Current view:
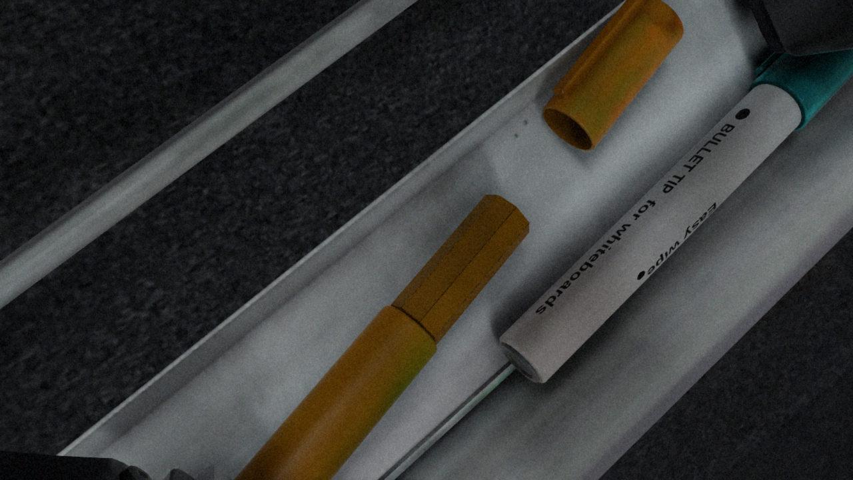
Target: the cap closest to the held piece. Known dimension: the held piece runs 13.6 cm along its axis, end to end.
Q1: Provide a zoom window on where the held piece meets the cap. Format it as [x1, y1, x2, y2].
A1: [380, 40, 710, 370]
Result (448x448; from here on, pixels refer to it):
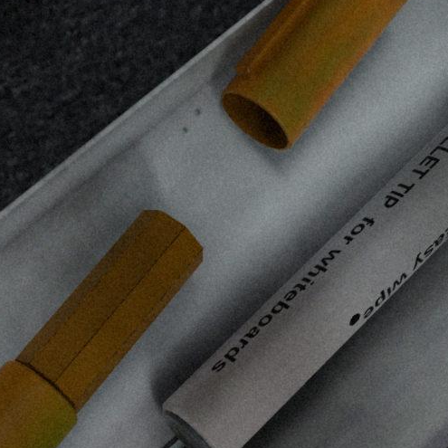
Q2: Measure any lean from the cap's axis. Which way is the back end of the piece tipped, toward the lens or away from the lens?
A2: Toward the lens
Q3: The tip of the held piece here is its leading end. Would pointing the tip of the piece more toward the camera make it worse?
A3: No
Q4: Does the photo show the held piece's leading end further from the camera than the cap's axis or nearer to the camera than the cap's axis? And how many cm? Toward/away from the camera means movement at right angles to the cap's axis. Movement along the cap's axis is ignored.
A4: 0.34 cm nearer
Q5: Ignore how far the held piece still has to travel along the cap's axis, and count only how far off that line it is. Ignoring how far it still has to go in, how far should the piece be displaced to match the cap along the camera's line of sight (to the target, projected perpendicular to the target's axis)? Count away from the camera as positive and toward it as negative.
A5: +3.4 mm
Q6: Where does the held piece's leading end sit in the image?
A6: (173, 235)
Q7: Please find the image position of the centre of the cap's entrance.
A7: (254, 121)
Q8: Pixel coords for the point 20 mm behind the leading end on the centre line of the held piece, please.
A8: (103, 318)
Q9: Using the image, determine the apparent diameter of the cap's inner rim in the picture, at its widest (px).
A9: 80
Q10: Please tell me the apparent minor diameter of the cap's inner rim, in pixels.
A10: 29
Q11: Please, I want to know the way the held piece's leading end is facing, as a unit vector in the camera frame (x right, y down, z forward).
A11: [0.63, -0.72, 0.29]
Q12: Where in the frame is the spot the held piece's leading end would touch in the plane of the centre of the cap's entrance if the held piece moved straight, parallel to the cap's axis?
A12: (267, 123)
